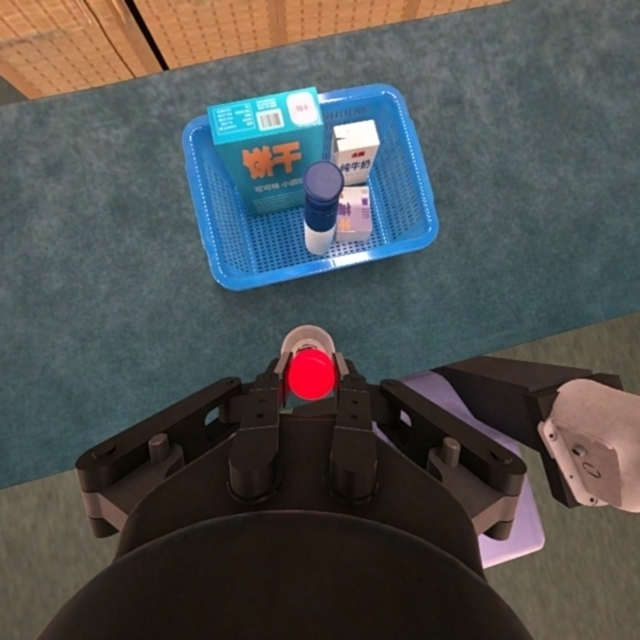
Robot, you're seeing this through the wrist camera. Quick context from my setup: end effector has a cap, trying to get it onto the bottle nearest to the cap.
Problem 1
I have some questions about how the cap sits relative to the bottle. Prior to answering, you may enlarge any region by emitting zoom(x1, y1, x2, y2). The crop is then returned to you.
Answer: zoom(240, 310, 340, 410)
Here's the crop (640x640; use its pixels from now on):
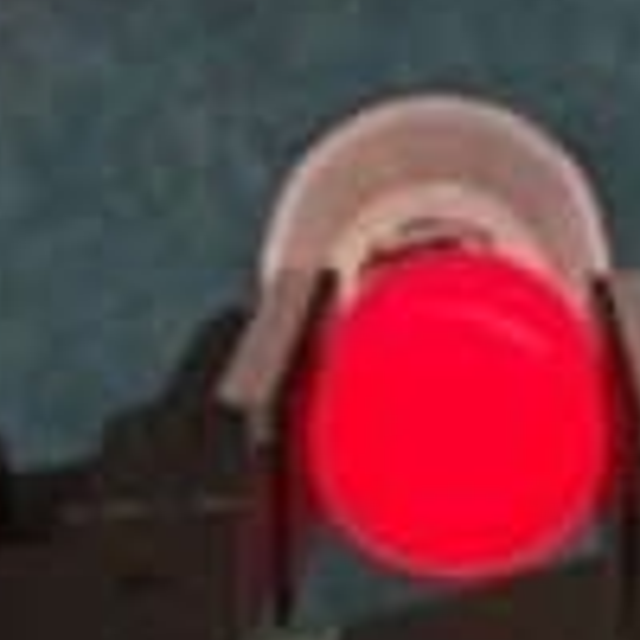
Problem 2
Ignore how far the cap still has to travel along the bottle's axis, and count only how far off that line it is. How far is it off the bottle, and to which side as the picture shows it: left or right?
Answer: 2.9 mm to the right
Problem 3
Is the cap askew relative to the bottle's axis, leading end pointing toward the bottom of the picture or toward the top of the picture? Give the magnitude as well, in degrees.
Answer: Up, 18°
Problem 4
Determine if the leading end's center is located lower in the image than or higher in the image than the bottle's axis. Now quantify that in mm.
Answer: Lower, 2.3 mm
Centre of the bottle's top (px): (436, 314)
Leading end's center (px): (460, 369)
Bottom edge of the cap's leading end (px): (460, 488)
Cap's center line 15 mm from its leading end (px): (458, 439)
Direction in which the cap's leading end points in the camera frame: [-0.03, -0.25, 0.97]
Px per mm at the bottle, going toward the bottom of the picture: 7.7
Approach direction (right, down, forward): [-0.04, 0.06, 1.00]
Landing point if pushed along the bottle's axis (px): (458, 331)
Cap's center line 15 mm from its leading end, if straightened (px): (461, 393)
